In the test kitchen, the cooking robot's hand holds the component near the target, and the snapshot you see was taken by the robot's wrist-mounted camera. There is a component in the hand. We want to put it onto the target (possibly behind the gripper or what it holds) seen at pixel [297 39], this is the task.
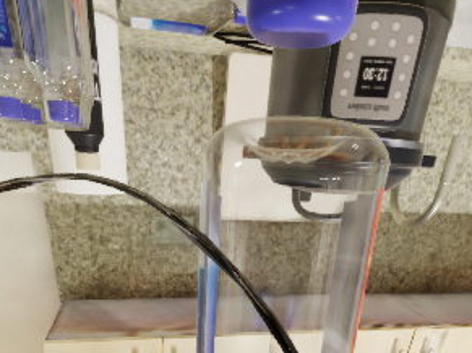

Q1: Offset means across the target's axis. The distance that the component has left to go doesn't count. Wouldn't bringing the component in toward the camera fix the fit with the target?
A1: Yes

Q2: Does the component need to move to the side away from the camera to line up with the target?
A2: No

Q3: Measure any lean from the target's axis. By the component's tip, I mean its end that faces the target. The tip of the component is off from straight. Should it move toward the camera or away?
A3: toward

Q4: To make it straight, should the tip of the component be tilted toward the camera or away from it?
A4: The tip should be tilted 10° toward the camera.

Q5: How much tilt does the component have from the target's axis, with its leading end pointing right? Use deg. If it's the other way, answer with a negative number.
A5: -1

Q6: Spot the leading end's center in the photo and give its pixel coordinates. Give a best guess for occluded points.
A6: [292, 135]

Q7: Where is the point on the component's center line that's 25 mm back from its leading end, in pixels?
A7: [284, 212]

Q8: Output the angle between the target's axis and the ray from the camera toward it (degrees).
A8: 78

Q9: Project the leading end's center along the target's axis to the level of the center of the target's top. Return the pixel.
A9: [303, 51]

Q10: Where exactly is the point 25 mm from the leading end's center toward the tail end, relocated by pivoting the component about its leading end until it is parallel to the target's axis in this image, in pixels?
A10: [282, 212]
